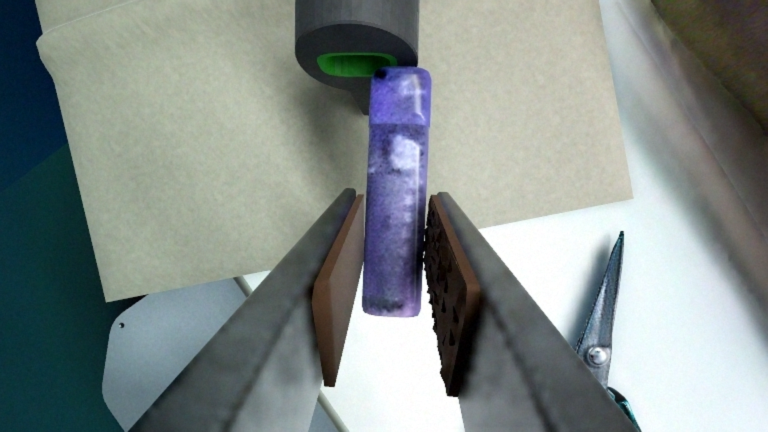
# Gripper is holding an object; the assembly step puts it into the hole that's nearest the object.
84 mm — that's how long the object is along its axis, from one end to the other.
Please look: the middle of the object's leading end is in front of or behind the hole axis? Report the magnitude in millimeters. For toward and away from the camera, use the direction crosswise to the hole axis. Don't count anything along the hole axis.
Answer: 1.8 mm behind
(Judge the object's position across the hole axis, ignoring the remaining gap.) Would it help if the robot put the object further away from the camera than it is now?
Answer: No
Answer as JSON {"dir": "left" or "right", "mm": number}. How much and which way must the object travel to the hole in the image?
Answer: {"dir": "left", "mm": 14.9}
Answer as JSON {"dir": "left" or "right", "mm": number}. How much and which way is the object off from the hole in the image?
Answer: {"dir": "right", "mm": 14.9}
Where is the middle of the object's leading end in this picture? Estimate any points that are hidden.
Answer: (401, 73)
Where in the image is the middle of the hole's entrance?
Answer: (357, 65)
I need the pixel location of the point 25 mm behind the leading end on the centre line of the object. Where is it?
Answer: (398, 145)
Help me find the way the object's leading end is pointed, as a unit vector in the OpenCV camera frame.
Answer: [0.04, -1.00, -0.03]
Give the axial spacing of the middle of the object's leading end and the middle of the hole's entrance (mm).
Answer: 1.0
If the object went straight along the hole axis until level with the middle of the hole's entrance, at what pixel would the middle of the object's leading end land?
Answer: (401, 70)
